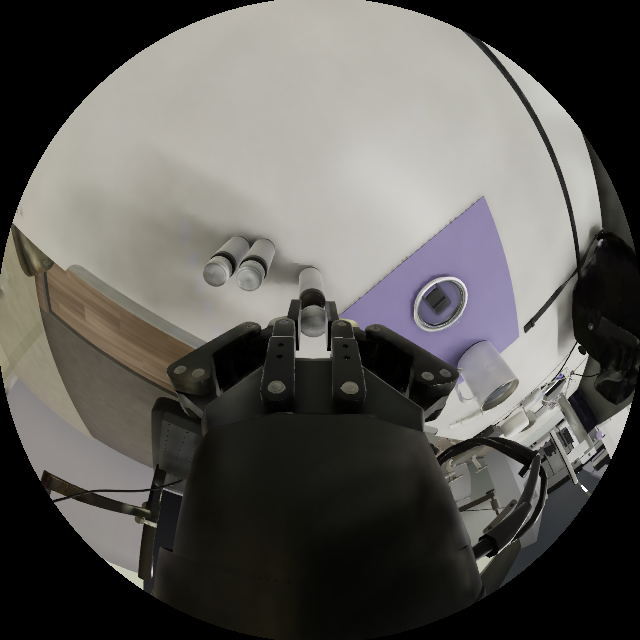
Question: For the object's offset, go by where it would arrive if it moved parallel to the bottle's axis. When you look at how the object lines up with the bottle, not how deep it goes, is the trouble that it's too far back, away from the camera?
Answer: No
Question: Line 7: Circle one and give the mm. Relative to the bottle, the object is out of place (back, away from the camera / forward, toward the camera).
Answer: Forward, toward the camera, 1.9 mm
